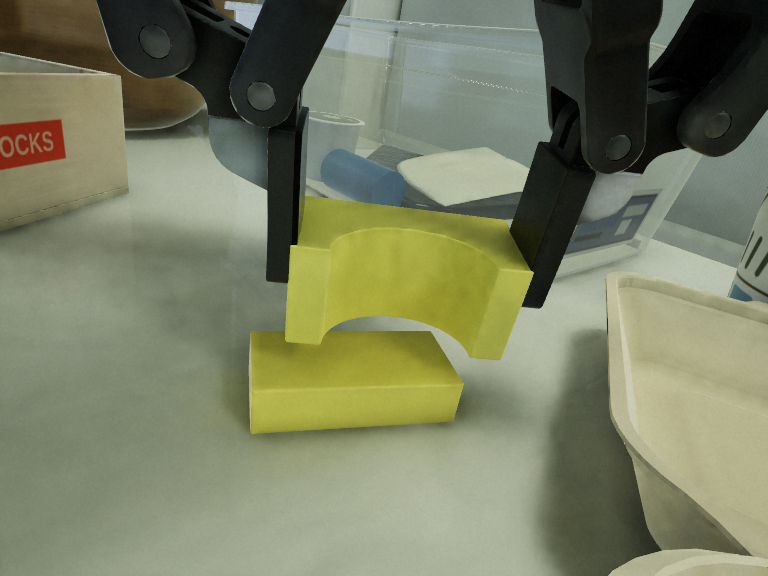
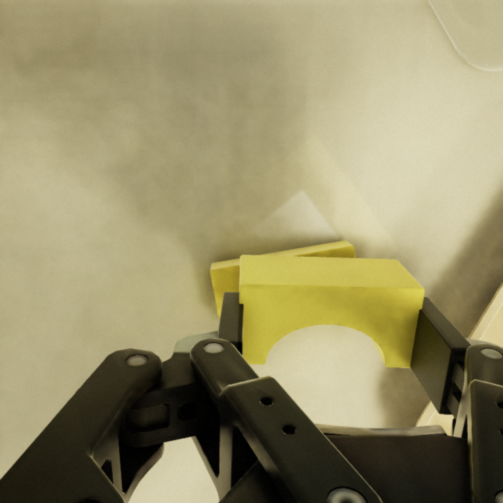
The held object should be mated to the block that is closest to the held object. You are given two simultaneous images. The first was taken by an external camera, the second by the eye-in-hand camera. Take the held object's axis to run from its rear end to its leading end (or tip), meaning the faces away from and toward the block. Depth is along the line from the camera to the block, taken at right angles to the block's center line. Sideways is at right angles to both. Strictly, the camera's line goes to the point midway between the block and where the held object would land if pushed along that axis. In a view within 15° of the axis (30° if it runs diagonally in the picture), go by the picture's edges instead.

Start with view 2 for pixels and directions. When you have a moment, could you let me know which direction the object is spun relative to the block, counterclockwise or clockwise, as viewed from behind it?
Clockwise
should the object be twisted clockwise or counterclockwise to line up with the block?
counterclockwise
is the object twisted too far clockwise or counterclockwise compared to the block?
clockwise
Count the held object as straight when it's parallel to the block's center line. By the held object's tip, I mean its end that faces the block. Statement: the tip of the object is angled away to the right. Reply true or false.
true
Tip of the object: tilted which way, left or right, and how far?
5° to the right
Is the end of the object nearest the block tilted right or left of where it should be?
right
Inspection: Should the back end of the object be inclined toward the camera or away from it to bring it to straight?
The back end should be inclined 6° toward the camera.
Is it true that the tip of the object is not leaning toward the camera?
No
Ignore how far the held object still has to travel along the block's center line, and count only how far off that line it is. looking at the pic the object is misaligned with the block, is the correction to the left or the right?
to the left
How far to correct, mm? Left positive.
10.0 mm
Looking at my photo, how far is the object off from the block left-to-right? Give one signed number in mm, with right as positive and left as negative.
+10.0 mm
